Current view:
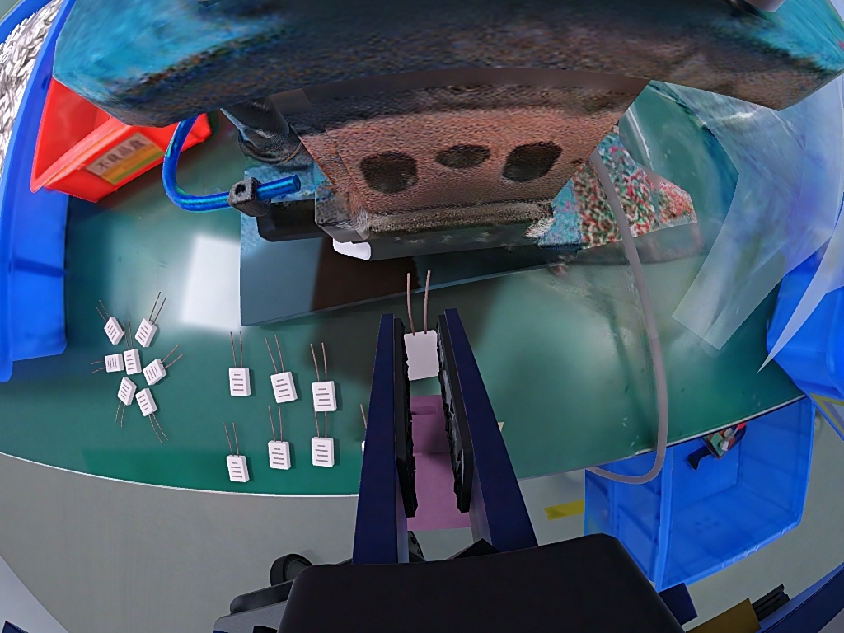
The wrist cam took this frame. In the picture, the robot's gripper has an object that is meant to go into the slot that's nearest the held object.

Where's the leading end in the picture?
[423, 375]
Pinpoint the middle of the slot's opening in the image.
[421, 410]
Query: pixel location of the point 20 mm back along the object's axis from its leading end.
[418, 318]
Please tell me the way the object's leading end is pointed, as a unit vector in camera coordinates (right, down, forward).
[0.07, 0.93, 0.35]
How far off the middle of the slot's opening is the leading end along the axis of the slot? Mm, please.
16.6 mm
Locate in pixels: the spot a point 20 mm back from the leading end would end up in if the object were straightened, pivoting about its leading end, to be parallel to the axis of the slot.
[417, 317]
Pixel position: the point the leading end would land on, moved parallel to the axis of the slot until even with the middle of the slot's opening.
[427, 417]
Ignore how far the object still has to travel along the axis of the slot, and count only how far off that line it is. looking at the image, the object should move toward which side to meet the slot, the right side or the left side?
the left side
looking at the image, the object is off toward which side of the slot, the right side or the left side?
the right side
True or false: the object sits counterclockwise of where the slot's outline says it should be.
True.
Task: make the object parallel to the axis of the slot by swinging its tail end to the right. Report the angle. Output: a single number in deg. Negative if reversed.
-0.6
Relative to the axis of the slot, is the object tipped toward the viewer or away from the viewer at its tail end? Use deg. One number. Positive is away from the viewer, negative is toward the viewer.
-1.4
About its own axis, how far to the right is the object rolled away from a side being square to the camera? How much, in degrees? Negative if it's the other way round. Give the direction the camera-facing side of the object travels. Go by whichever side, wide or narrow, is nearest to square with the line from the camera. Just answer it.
10.3
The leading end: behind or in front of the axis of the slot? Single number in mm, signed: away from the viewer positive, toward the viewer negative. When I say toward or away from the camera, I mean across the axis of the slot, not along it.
-4.7
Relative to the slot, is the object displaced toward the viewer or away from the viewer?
Toward the viewer
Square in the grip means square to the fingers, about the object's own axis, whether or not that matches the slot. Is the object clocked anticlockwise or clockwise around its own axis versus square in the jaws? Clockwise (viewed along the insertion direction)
Anticlockwise
